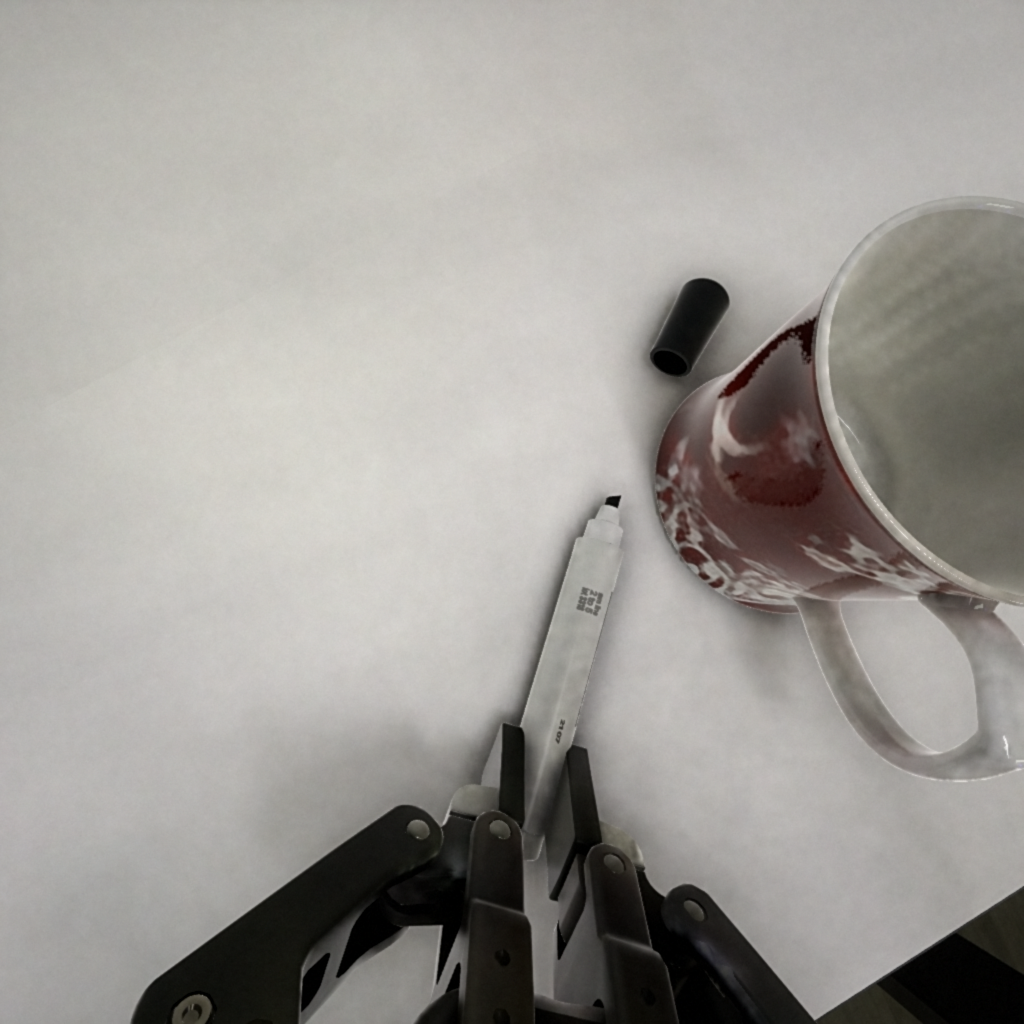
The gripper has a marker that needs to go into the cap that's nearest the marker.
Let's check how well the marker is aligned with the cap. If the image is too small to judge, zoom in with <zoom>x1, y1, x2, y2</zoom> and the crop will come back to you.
<zoom>460, 260, 830, 630</zoom>
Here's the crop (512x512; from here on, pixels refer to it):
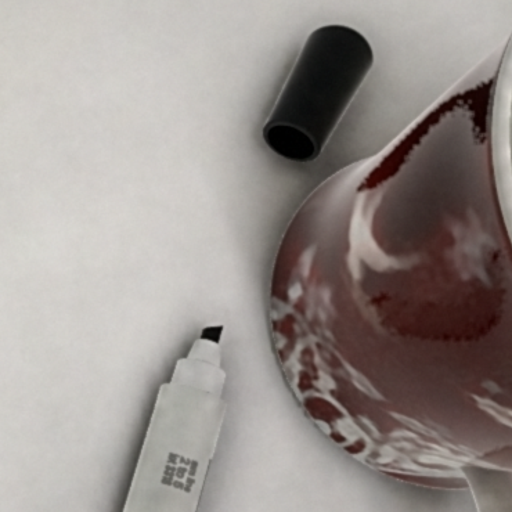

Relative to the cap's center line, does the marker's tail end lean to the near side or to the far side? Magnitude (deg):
near side, 1°

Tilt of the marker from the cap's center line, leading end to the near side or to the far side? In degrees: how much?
far side, 1°

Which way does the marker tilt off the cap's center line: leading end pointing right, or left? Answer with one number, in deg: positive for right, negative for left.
-12

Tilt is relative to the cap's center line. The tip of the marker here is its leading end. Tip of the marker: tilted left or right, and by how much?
Left by 12°

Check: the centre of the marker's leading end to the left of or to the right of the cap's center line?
right

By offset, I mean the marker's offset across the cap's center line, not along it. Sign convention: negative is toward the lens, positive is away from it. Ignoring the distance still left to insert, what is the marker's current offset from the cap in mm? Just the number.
1.3

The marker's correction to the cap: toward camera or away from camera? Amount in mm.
Toward camera, 1.3 mm.

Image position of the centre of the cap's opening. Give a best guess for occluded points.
[290, 141]

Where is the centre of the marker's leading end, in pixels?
[216, 324]

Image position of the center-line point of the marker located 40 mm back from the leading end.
[172, 476]

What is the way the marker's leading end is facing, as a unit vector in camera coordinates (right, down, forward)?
[0.31, -0.92, 0.25]

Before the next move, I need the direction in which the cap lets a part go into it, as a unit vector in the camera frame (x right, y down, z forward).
[0.50, -0.84, 0.21]

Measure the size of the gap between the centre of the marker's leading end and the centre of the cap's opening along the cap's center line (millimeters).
54.7 mm

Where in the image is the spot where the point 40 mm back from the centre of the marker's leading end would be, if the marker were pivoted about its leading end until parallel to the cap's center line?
[140, 462]

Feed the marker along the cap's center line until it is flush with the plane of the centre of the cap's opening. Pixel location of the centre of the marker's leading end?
[309, 154]

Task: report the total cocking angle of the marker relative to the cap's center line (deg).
12°
